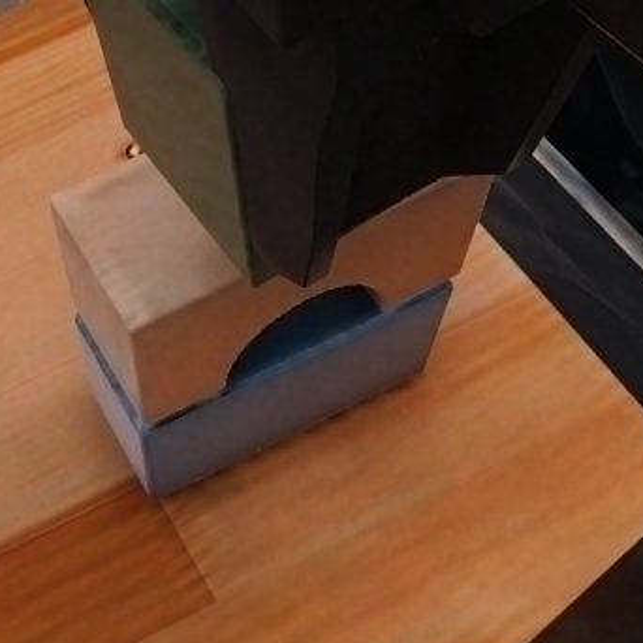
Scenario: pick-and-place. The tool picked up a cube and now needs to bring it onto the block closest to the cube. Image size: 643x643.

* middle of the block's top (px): (180, 215)
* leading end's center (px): (301, 134)
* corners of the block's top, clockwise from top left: (44, 194), (226, 110), (327, 238), (129, 332)
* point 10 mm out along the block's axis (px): (177, 167)

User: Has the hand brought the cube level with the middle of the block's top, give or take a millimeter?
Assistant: no
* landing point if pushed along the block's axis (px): (286, 304)

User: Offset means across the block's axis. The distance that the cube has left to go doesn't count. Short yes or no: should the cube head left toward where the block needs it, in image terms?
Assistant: Yes

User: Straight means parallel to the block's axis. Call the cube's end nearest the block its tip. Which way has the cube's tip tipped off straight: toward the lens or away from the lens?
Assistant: Away from the lens, by 2°.

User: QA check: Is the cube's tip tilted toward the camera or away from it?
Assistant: The tip is tilted 2° away from the camera.

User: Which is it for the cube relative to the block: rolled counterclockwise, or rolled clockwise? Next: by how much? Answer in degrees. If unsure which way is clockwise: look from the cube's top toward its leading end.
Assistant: counterclockwise, 2°

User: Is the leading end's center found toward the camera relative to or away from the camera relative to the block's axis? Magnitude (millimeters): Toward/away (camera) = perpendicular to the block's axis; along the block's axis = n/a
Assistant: toward, 16.4 mm

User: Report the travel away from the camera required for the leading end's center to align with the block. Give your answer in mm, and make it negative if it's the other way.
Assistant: 16.4
